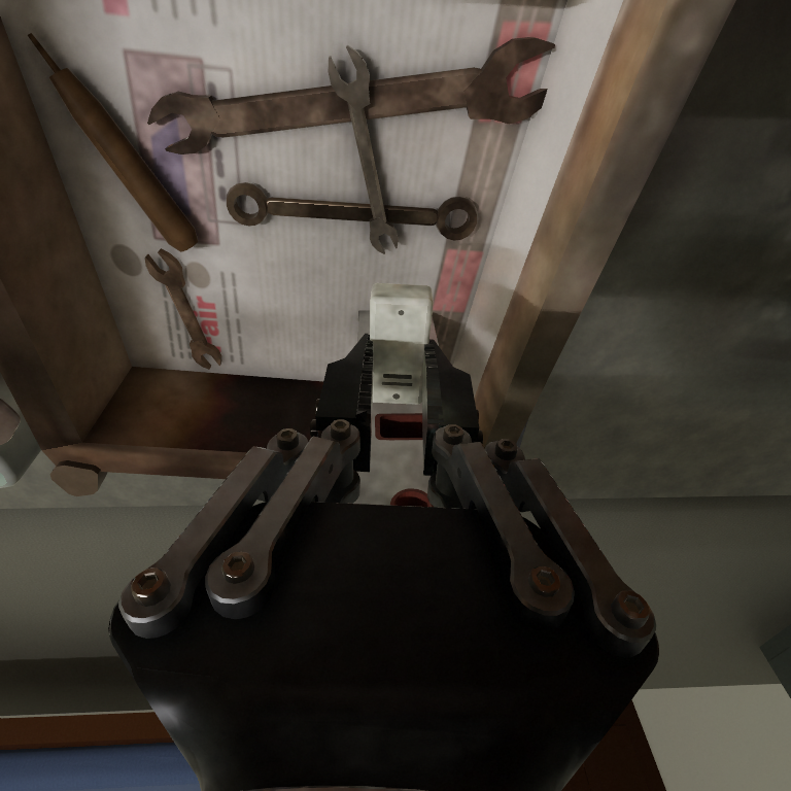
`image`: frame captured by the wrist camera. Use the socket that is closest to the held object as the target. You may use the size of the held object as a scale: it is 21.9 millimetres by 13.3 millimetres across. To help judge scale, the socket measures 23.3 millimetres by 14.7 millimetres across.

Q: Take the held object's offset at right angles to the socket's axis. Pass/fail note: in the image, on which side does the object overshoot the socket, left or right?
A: Left
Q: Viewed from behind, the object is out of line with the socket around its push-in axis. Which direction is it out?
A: Clockwise
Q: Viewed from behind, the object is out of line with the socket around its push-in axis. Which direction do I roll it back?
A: Counterclockwise
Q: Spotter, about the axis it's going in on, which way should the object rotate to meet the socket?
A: Counterclockwise
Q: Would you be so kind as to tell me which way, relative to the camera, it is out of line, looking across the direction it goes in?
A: Toward the camera
